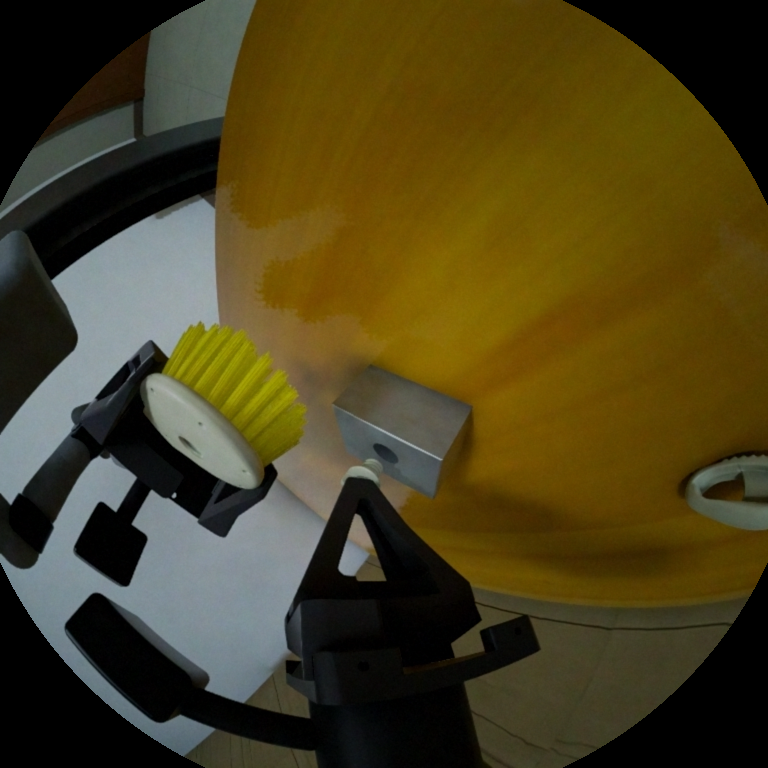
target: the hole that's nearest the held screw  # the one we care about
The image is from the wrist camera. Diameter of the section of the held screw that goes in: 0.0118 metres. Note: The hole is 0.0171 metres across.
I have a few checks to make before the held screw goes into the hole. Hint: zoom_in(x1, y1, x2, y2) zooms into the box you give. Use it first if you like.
zoom_in(330, 420, 430, 520)
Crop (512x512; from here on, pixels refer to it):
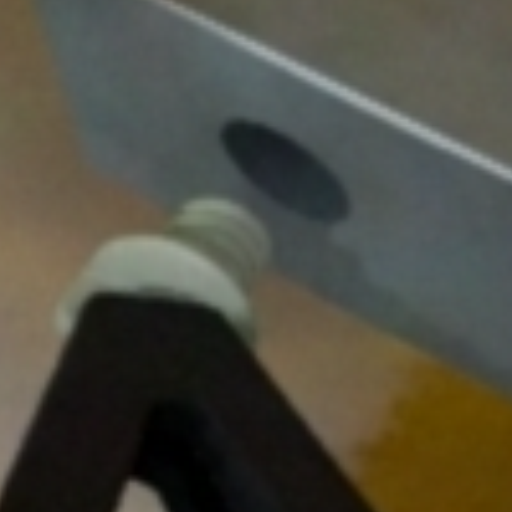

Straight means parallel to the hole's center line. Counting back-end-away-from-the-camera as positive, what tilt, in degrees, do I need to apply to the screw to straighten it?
26 degrees

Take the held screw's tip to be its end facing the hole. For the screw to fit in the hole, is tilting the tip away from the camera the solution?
No

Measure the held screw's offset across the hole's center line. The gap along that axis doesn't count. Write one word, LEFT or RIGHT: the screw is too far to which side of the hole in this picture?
LEFT

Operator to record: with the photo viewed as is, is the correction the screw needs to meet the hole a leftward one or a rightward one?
Rightward

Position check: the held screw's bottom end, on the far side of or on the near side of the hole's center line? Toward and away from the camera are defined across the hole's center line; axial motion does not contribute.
Far side

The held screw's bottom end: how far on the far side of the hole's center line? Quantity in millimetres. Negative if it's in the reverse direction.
9

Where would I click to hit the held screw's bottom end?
[227, 232]

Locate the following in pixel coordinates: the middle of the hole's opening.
[284, 172]

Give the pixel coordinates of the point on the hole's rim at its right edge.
[347, 218]

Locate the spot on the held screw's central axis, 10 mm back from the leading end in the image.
[190, 284]

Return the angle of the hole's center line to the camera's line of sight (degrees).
67

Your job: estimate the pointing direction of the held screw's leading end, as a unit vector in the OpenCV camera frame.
[0.38, -0.35, 0.86]

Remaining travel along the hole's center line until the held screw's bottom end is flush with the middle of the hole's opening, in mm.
6 mm

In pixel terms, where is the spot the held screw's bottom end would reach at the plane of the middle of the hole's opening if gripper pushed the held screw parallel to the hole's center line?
[259, 190]
